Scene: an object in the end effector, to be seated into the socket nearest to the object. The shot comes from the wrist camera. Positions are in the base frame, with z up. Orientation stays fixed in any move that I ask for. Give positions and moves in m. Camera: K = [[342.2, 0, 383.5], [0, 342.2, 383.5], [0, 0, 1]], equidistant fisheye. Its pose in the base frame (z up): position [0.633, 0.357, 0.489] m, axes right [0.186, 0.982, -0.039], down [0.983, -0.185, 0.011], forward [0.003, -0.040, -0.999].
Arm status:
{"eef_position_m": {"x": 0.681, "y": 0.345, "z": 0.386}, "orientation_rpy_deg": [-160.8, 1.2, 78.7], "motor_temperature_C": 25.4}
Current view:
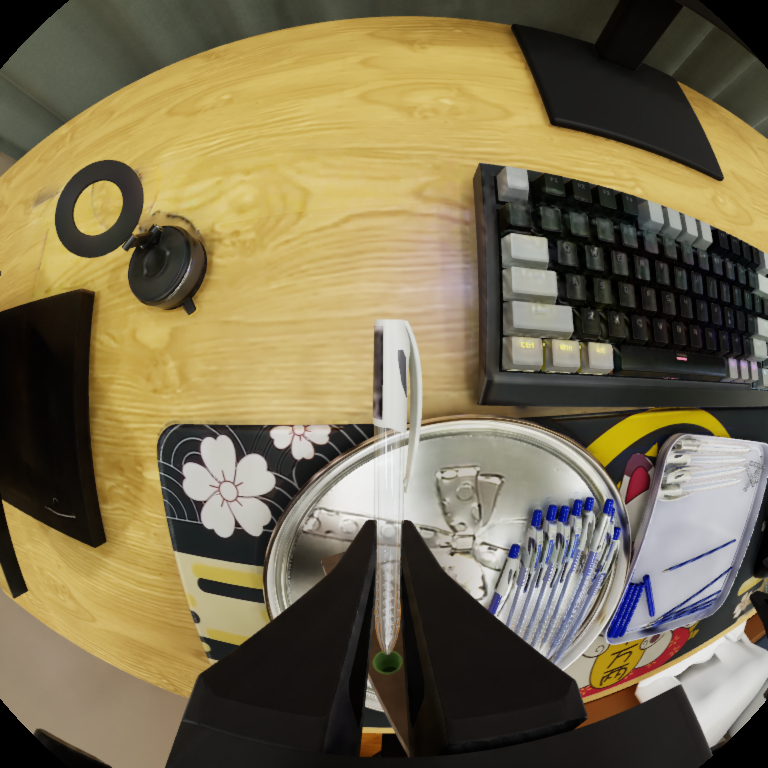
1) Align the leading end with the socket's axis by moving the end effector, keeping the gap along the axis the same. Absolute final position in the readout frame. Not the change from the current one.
{"x": 0.683, "y": 0.345, "z": 0.390}
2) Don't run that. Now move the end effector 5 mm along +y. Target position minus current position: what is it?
{"x": 0.000, "y": 0.005, "z": 0.000}
